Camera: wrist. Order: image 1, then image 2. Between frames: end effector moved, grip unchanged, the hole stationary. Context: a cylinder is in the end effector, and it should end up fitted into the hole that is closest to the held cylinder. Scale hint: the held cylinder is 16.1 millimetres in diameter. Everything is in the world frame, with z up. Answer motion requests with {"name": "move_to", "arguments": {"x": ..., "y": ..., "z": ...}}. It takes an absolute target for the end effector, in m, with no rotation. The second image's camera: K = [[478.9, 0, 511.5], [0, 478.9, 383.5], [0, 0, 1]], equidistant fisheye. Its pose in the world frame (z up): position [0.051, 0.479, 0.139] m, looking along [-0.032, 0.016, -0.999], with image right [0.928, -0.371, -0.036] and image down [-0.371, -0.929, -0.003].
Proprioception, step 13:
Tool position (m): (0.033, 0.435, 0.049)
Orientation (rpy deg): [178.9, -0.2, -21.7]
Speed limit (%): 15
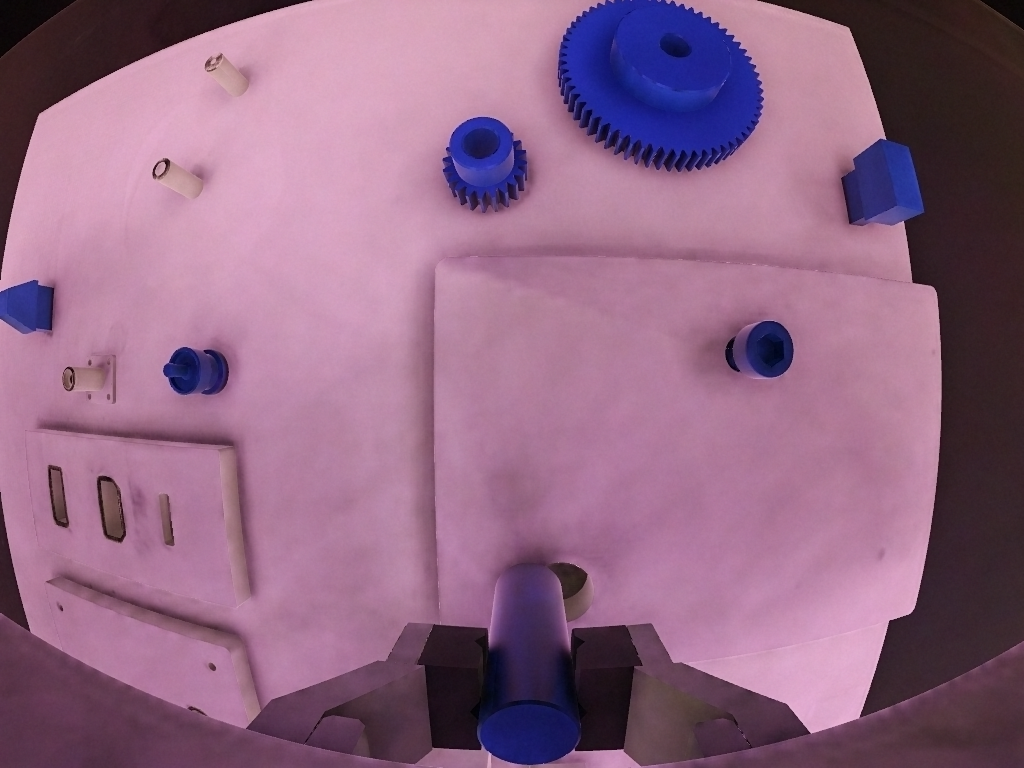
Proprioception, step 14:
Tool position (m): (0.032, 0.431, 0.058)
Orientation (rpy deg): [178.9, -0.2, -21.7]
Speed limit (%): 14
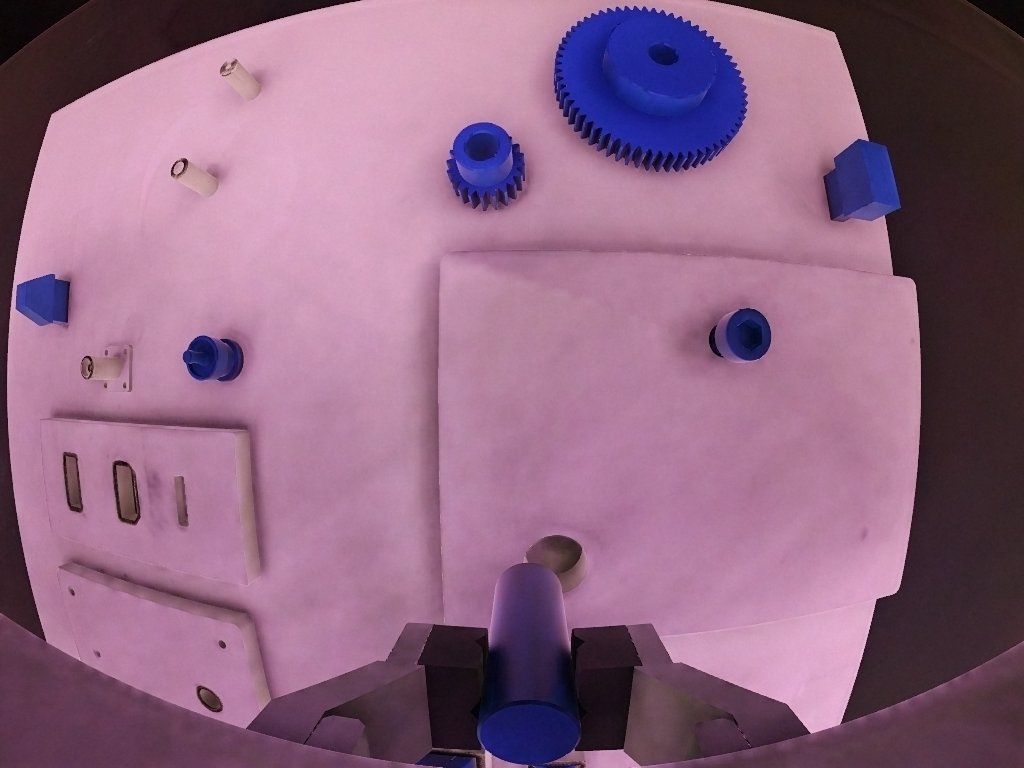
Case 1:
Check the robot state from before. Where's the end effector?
(0.032, 0.431, 0.058)

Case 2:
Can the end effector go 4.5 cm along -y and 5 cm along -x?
{"name": "move_to", "arguments": {"x": -0.018, "y": 0.386, "z": 0.058}}
